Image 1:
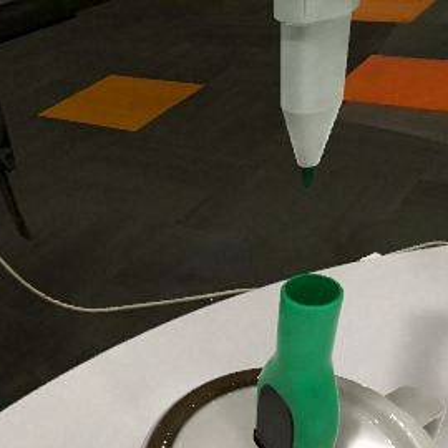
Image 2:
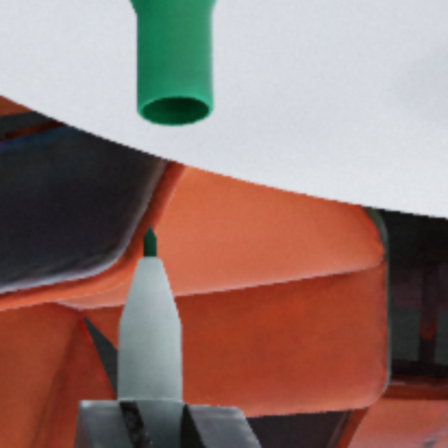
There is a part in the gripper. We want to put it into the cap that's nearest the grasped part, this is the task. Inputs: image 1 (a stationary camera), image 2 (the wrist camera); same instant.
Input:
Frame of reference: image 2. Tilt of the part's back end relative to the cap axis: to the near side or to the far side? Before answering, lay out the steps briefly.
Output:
If it were straight, the part would be seen about 70° from end-on
It's seen about 75° from end-on
Its back end leans 75 - 70 = 5° to the far side, so its leading end points to the near side
Answer: Far side
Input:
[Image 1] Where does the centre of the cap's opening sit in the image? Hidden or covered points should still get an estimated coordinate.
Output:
(312, 290)
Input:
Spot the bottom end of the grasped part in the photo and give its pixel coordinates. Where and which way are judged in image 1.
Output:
(306, 193)
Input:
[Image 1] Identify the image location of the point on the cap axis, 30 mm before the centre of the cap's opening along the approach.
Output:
(337, 109)
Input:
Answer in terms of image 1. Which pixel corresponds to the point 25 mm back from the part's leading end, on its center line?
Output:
(316, 8)
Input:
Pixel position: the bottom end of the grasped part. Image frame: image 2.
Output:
(150, 223)
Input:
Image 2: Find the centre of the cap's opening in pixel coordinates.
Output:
(175, 111)
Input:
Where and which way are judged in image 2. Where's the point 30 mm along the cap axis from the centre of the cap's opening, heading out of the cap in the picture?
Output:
(176, 316)
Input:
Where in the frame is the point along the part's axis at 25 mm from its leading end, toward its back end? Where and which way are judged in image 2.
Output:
(149, 405)
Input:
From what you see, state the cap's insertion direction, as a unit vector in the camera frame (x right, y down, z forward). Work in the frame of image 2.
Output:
[0.04, -0.96, 0.29]
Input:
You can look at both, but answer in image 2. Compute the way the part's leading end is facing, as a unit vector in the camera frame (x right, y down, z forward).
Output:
[0.04, -0.98, 0.21]
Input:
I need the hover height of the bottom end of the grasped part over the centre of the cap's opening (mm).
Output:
16.8 mm
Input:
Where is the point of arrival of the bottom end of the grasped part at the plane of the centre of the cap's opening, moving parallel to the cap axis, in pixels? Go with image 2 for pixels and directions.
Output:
(149, 111)
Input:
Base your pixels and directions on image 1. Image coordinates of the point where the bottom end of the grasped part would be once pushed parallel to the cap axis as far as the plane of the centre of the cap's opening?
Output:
(296, 281)
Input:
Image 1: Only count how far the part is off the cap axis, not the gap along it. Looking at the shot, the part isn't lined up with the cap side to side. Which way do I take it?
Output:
Right
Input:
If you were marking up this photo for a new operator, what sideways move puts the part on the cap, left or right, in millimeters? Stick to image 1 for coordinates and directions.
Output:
Right, 2.8 mm
